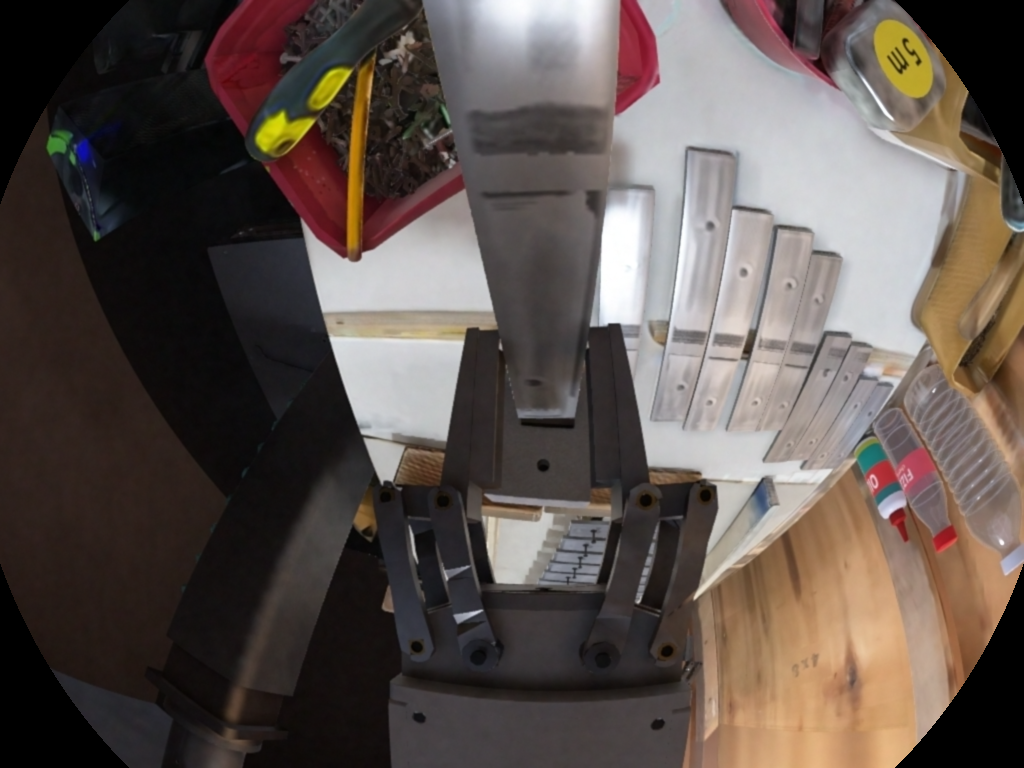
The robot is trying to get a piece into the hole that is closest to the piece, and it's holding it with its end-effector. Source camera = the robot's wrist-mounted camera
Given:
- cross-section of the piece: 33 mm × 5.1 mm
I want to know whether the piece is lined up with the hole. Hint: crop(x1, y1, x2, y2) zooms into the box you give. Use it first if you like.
crop(440, 270, 660, 490)
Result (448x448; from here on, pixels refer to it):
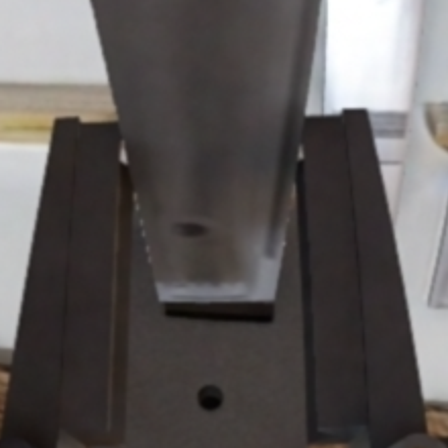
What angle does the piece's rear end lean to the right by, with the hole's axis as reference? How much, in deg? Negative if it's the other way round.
0
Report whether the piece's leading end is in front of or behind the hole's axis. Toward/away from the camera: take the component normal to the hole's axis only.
in front
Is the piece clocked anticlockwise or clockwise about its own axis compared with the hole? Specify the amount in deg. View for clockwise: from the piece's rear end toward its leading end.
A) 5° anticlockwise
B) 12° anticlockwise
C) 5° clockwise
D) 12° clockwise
A
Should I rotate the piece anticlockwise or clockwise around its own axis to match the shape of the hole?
clockwise
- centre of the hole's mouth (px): (217, 308)
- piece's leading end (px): (216, 293)
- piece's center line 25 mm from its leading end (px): (215, 259)
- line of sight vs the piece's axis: 20°
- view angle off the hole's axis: 19°
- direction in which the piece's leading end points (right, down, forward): [0.09, 0.42, 0.90]
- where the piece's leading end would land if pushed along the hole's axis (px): (217, 319)
